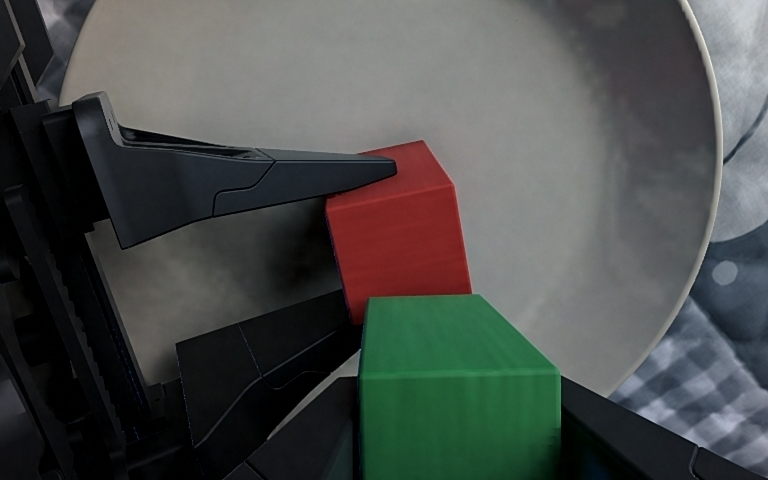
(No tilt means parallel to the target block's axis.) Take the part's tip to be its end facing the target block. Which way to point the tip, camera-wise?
Toward the camera.
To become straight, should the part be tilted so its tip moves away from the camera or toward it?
It should be tilted so its tip moves toward the camera.
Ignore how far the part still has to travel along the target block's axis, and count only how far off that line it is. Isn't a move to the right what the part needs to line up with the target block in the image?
No
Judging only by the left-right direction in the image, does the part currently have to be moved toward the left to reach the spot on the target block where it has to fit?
Yes
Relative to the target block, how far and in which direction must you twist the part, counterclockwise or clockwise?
Twist it 10° counterclockwise.
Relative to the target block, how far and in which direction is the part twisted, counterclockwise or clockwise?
It's twisted 10° clockwise.
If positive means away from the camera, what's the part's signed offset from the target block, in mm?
+21.3 mm
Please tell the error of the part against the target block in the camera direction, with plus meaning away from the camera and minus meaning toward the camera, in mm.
+21.3 mm
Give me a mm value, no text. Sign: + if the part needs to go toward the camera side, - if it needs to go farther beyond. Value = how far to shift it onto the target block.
21.3
